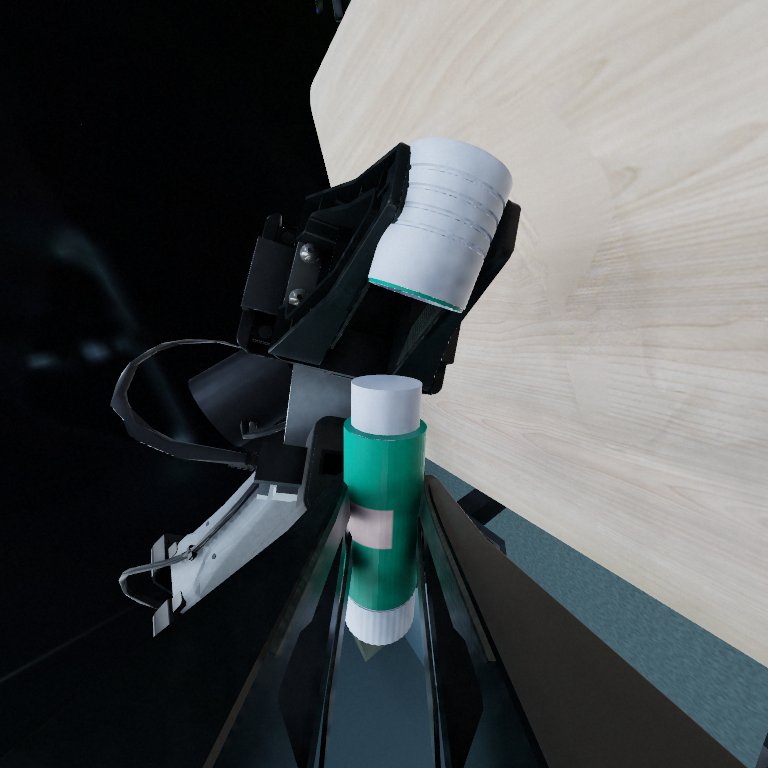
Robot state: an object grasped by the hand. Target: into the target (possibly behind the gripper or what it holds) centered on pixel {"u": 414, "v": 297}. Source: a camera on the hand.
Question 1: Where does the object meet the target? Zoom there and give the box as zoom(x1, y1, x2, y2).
zoom(120, 230, 590, 700)
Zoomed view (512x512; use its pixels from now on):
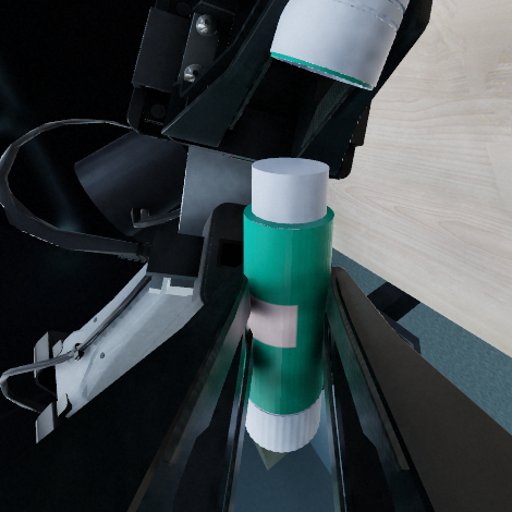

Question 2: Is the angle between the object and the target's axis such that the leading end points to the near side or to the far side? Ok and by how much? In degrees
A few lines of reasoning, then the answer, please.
If it were straight, the object would be seen about 104° from end-on
It's seen about 103° from end-on
Its tail end leans 104 - 103 = 1° to the near side, so its leading end points to the far side
So: 1° to the far side

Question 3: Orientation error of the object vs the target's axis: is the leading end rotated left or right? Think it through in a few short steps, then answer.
Leading end at (290, 165)
50 mm back along its center line: (284, 332)
If it were straight, that would be at (237, 320)
The difference has a component of 48.5 px right
At about 3.4 px/mm, that's 48.5 / 3.4 = 14.3 mm
Its tail end leans asin(14.3 / 50) = 17° that way, so its leading end points left
So: Left
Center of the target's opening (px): (321, 73)
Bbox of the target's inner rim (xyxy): [276, 57, 365, 88]
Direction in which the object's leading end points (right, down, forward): [0.03, -0.97, -0.23]
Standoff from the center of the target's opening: 23.9 mm
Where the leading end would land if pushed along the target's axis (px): (322, 74)
